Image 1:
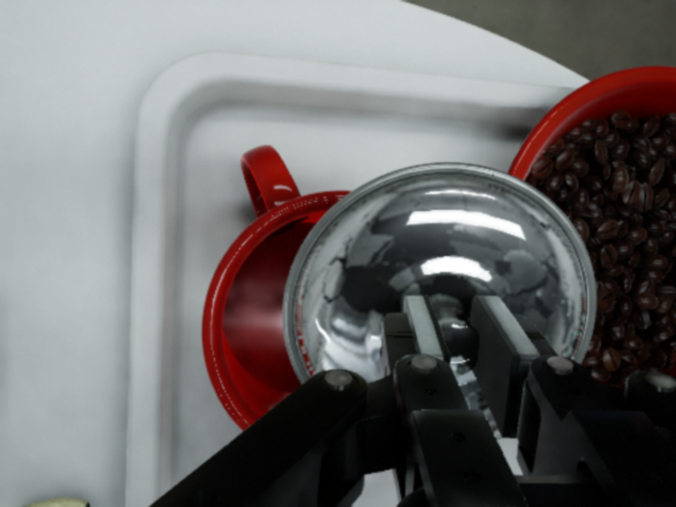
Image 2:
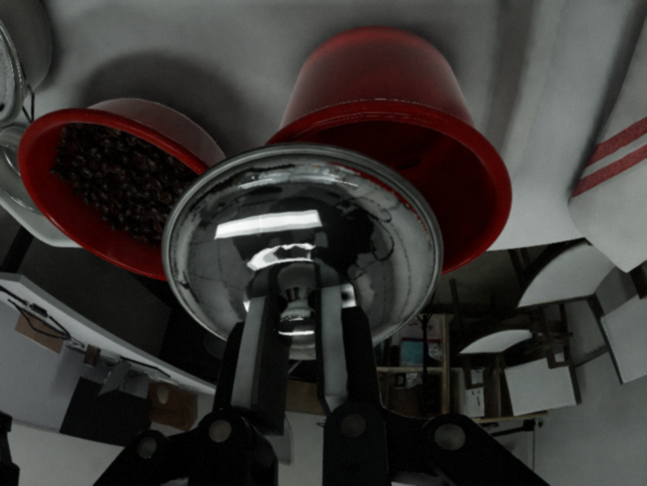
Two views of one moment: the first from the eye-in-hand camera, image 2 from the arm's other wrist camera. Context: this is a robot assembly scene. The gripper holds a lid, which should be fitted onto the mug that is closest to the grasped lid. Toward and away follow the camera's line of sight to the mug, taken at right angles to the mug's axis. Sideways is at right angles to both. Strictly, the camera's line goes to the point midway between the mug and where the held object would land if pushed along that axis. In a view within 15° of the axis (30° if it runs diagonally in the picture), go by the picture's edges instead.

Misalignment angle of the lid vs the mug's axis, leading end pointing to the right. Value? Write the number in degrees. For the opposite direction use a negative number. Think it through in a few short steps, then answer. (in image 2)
Leading end at [302, 277]
20 mm back along its center line: [300, 325]
If it were straight, that would be at [293, 334]
The difference has a component of 8.3 px to the right
At about 3.32 px/mm, that's 8.3 / 3.32 = 2.5 mm
Its rear end leans asin(2.5 / 20) = 7° that way, so its leading end points to the left
Answer: -7
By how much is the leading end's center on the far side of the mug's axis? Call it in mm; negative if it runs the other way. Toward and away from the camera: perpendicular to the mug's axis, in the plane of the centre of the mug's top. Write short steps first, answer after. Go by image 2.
Image 2: leading end at [302, 277], mug at [378, 226]
Image 1: leading end at [437, 316], mug at [345, 327]
Let g be the gap along the axis, d the offset away from image 2's camera, and s the offset to the right in image 2
s ≈ -23.8 mm
In image 2 it looks 17.4 mm out along the axis: 0.81 g + 0.59 d + 0.08 s = 17.4
In image 1 it looks -16.1 mm across the axis (down is positive): -0.95 d + 0.31 s = -16.1
Solving: g = 17.1 mm, d = 9.2 mm
Answer: 9.2
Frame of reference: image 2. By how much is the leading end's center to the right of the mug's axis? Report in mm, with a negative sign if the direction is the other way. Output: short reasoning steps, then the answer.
Leading end at [302, 277], mug at [378, 226]
Gap along the axis ≈ 17.1 mm
Pushed straight on, it lands at [308, 235]
Its miss has a component of 68.5 px to the left
Scale that way ≈ 2.88 px/mm
Offset = 68.5 / 2.88 = 23.8 mm
Answer: -23.8
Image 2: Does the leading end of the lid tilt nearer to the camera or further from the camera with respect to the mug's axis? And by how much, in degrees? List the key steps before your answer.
If it were straight, the lid would be seen about 64° from end-on
It's seen about 44° from end-on
Its rear end leans 64 - 44 = 20° nearer to the camera, so its leading end points further from the camera
Answer: 20° further
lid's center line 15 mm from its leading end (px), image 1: [447, 337]
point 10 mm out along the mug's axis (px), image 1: [352, 331]
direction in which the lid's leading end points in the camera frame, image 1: [-0.02, -0.30, 0.96]
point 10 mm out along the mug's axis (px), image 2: [377, 251]
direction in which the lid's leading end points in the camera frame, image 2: [-0.03, -0.61, 0.79]
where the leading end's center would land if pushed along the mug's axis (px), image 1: [418, 311]
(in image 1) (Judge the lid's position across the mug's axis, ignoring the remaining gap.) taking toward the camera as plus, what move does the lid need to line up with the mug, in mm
+21.8 mm
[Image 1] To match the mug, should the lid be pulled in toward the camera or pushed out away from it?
Pulled in
